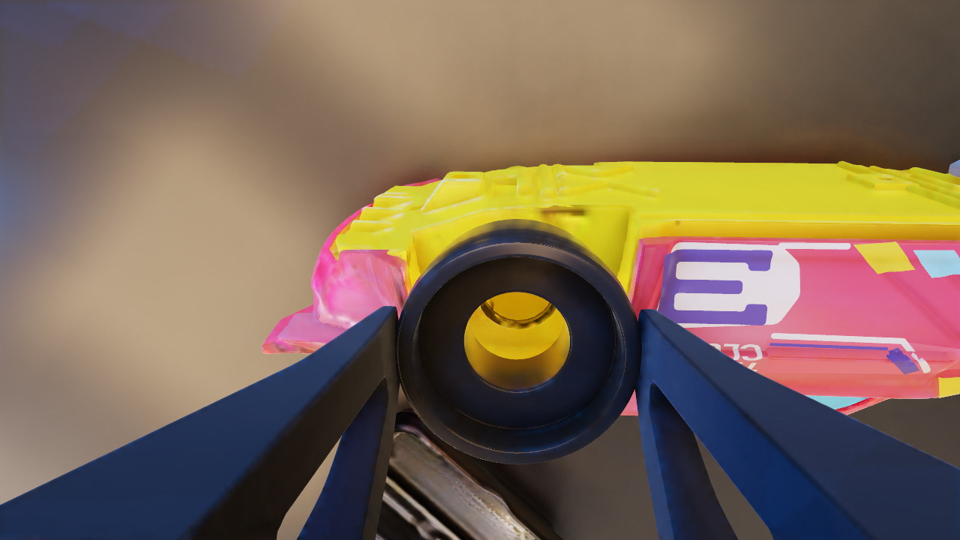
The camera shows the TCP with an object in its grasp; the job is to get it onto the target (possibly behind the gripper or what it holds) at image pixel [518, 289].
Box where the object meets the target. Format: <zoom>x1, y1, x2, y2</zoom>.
<zoom>370, 220, 640, 490</zoom>
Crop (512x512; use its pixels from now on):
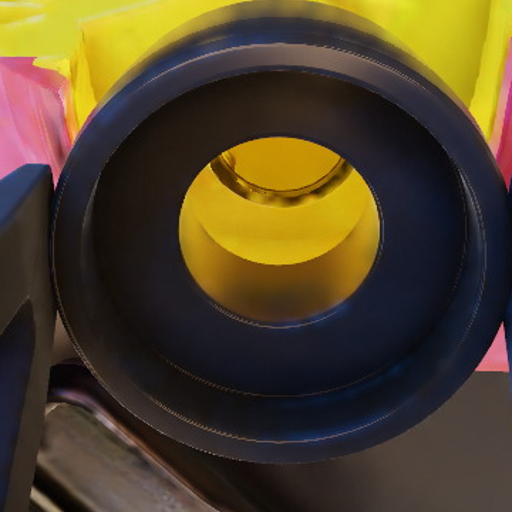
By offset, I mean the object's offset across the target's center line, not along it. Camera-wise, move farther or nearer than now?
Nearer
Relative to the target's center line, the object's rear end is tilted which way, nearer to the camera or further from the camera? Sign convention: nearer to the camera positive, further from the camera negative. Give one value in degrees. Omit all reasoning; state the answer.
2.1
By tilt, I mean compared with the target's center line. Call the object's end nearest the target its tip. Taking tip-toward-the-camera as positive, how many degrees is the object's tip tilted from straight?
-2.1 degrees
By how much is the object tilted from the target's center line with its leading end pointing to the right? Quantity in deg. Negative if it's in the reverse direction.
-0.3
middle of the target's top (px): (281, 132)
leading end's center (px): (278, 180)
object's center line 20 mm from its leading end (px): (279, 252)
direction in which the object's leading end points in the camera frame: [0.05, -0.29, 0.95]
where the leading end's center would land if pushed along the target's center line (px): (278, 169)
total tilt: 2.2°
